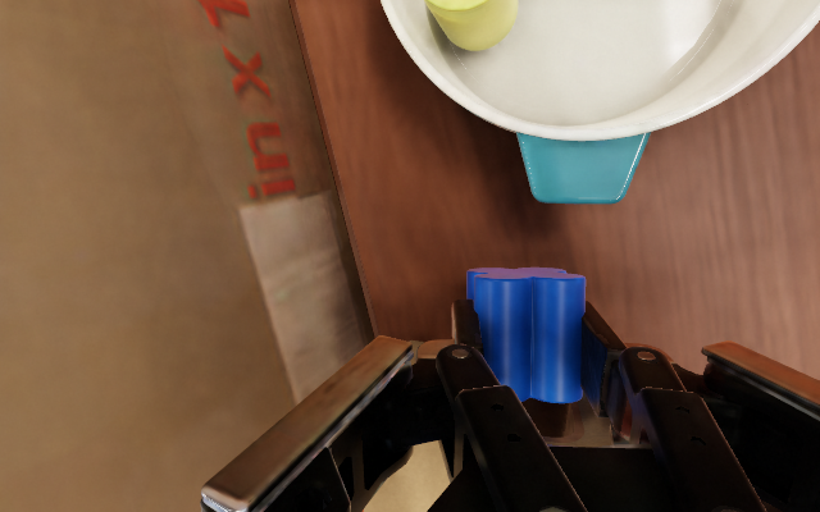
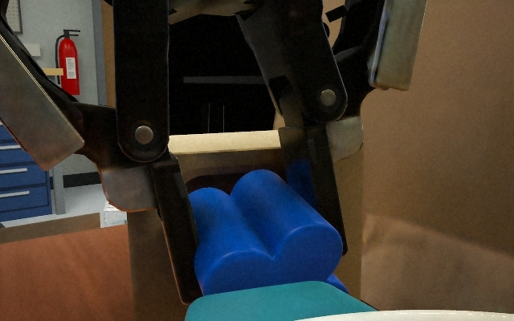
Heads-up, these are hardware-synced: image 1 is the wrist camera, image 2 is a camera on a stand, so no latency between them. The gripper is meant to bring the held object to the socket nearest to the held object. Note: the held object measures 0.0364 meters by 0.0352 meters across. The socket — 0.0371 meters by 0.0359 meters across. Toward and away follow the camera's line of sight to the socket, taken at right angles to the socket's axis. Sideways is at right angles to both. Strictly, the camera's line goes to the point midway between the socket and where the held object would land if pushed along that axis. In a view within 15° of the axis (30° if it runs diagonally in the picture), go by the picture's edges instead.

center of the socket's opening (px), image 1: (518, 403)
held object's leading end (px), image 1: (520, 385)
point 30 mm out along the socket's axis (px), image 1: (528, 324)
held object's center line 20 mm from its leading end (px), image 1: (521, 329)
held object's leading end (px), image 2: (237, 227)
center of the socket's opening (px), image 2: (232, 224)
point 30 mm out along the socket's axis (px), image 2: (252, 258)
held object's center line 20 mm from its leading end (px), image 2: (257, 258)
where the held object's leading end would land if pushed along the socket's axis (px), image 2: (232, 219)
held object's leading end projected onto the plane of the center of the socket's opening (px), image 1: (518, 406)
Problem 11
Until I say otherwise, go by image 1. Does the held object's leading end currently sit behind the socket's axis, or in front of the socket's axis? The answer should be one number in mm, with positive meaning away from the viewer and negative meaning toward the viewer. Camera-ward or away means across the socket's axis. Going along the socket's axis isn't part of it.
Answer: -1.7
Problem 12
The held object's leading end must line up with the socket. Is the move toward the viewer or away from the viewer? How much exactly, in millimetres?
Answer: 1.7 mm away
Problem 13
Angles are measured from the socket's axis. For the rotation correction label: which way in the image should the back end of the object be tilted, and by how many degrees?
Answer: Right, 5°
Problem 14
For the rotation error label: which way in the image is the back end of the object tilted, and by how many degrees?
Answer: Left, 5°
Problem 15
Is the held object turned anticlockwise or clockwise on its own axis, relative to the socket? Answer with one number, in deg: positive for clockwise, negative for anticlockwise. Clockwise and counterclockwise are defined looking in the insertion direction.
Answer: -14
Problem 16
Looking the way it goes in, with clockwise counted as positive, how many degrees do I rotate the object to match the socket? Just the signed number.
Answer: +14
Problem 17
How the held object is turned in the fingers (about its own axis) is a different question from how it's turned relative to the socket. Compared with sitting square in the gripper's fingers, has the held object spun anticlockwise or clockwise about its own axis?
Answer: anticlockwise
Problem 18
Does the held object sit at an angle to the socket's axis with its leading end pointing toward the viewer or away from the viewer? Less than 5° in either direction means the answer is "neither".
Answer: toward
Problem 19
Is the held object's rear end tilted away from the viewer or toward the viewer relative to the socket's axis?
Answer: away
